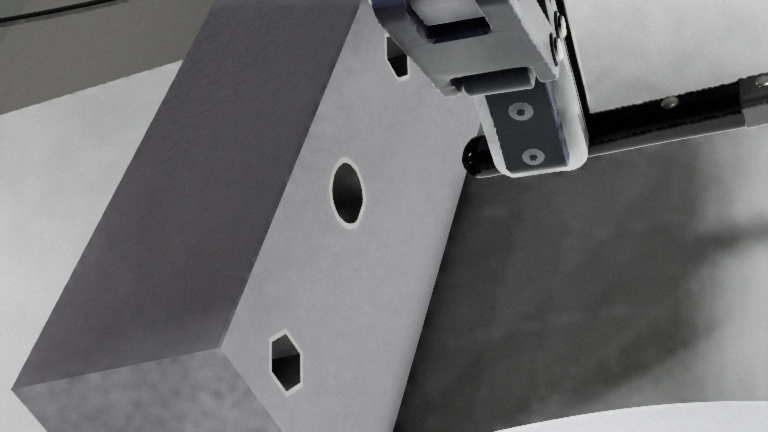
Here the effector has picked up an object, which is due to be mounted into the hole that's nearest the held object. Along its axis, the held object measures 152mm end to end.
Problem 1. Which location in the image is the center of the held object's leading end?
(462, 159)
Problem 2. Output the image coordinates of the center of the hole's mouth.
(347, 193)
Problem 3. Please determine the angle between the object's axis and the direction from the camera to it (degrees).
77 degrees
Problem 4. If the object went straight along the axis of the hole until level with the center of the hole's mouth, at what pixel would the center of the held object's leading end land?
(351, 187)
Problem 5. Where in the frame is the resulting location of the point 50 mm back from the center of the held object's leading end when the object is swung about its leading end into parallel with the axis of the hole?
(655, 112)
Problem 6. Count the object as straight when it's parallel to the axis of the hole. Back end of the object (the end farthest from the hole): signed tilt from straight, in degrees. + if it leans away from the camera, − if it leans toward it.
10°
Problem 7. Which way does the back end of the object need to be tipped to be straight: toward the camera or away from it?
The back end needs to be tipped toward the camera.
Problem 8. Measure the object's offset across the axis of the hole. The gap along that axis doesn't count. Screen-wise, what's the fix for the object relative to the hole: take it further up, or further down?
Take it further down on the screen.
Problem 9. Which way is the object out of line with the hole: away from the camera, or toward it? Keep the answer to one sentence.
It is out of line away from the camera.
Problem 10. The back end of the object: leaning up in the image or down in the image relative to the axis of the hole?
Down
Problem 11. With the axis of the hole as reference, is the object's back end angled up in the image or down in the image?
Down
